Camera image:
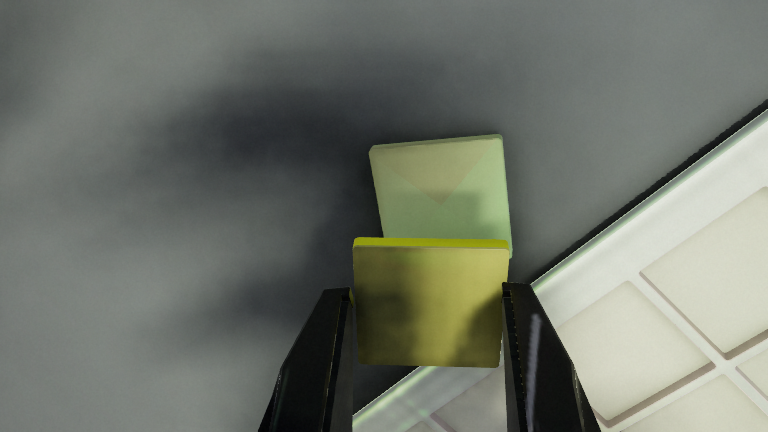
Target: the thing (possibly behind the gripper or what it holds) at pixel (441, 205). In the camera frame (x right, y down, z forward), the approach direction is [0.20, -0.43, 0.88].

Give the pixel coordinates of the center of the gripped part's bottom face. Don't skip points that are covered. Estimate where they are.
(429, 299)
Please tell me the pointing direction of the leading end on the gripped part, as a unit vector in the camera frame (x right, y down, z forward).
[0.06, -0.50, 0.87]
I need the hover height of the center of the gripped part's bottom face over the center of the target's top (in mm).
21 mm
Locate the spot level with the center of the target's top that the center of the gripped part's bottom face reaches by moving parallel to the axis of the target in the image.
(442, 246)
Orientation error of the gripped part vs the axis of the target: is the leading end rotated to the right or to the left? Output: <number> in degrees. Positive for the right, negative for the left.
-8
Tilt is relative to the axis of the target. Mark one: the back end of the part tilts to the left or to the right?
right
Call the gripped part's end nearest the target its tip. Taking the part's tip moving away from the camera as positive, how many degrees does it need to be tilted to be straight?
2°
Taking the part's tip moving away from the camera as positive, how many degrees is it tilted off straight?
-2°
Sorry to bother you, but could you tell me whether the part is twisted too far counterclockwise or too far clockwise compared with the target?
Clockwise
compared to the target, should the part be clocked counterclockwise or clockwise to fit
counterclockwise
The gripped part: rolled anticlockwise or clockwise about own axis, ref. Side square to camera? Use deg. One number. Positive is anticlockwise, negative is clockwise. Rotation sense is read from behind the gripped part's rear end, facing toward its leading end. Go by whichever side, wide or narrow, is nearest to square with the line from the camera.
-1
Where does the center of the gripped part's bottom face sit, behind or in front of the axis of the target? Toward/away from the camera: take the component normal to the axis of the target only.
behind
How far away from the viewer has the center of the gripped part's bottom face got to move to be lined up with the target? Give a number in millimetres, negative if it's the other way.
-9
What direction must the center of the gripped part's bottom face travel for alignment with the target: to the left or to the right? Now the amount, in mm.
left, 2 mm
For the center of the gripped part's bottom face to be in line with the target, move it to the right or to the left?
left
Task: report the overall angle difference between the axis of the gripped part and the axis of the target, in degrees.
9 degrees
